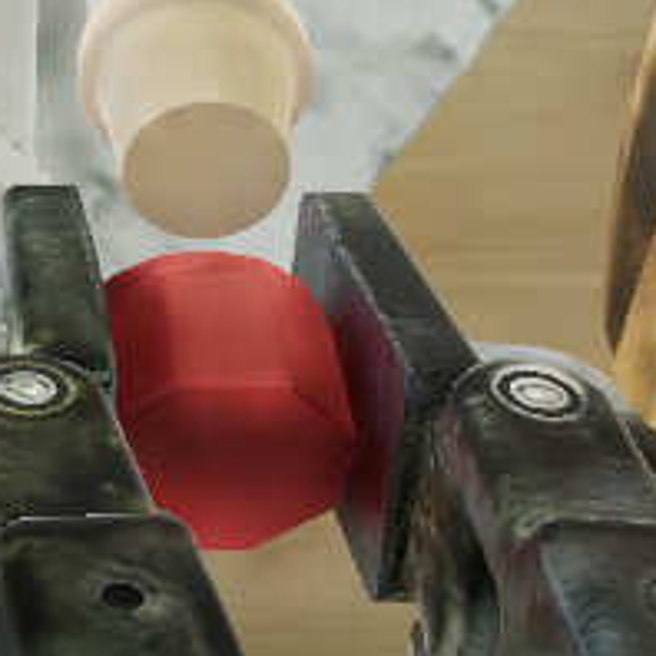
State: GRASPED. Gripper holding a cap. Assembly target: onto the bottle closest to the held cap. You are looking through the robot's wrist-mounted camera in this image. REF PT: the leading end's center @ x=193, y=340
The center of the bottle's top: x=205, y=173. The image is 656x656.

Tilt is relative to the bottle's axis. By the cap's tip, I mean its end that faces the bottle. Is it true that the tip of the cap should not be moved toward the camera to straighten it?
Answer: Yes

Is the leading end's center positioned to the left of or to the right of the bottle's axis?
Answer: Left

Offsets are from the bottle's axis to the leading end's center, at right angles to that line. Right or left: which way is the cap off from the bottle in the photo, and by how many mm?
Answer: Left, 3.0 mm

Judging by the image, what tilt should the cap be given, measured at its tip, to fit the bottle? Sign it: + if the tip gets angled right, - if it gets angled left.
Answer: 3°

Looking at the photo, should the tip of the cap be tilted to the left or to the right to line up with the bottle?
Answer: To the right.

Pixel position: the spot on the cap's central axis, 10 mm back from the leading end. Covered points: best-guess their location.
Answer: x=207, y=428

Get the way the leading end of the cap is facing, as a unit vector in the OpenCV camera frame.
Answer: [-0.03, -0.66, 0.75]

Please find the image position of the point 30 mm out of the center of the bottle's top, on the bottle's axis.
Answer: x=229, y=365

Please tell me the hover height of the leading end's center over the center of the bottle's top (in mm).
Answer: 26.3

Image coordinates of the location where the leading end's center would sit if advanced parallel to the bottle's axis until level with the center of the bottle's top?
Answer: x=177, y=175
